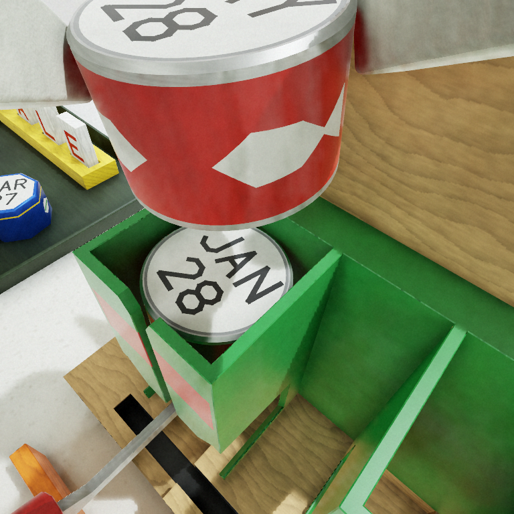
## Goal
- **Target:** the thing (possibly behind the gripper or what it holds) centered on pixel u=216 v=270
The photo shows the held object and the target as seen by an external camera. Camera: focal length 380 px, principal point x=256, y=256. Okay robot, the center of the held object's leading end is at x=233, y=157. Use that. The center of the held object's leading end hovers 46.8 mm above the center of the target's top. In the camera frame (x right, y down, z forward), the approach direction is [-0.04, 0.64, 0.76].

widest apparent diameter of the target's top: 153 px
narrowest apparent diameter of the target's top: 120 px
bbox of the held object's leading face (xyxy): [129, 103, 338, 234]
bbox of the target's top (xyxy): [139, 218, 291, 338]
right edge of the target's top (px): x=291, y=267
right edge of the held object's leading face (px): x=336, y=146
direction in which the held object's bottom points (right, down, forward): [0.07, 0.62, 0.78]
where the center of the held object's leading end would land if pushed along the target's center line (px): x=234, y=268
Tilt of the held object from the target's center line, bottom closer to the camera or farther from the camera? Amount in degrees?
farther, 1°
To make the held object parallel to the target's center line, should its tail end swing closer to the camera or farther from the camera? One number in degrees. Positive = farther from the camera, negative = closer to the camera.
1
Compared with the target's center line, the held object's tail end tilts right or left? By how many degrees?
left, 6°
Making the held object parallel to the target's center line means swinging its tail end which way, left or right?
right
